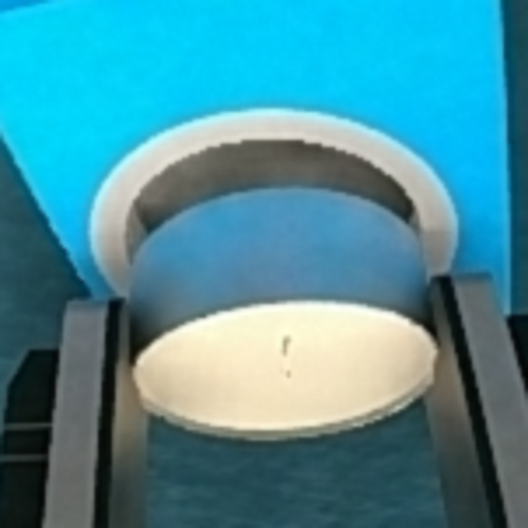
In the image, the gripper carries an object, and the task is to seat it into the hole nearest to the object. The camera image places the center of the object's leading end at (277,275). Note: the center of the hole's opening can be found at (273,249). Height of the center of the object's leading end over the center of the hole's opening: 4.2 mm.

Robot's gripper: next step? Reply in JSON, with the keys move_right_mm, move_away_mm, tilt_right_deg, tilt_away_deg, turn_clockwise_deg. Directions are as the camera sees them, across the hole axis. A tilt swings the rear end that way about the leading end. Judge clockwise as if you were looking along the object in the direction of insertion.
{"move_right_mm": -0.6, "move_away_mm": -0.2, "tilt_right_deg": -4, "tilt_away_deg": -7, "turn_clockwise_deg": 0}
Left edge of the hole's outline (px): (124,247)
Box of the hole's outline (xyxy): [123, 140, 423, 335]
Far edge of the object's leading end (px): (275,344)
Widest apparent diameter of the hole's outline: 300 px
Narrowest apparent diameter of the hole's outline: 195 px
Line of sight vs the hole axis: 50°
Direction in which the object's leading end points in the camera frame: [-0.04, -0.82, 0.56]
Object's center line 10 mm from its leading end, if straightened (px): (276,339)
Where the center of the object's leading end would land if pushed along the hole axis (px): (277,250)
